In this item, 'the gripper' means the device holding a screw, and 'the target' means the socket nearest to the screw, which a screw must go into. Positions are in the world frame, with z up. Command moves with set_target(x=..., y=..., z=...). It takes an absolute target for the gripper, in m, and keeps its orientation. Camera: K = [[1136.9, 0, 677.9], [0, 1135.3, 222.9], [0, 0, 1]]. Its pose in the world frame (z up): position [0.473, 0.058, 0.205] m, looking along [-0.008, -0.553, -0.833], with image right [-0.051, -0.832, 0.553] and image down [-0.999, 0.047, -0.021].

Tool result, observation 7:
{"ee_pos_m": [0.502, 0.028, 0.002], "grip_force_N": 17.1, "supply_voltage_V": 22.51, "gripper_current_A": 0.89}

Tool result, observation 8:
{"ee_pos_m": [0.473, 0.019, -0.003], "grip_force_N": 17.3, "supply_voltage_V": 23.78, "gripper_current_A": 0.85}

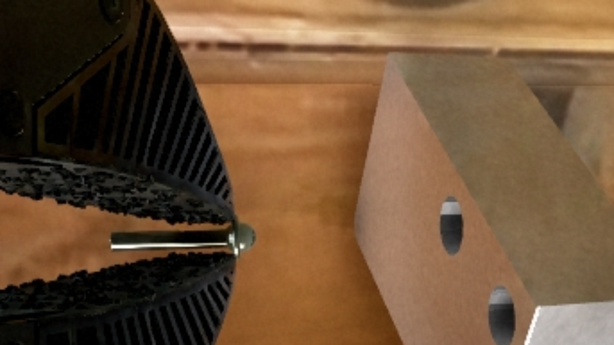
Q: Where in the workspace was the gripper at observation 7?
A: [0.502, 0.028, 0.002]
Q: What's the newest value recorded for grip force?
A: 17.3 N
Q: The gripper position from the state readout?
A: [0.473, 0.019, -0.003]
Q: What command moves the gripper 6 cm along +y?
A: set_target(x=0.473, y=0.079, z=-0.003)
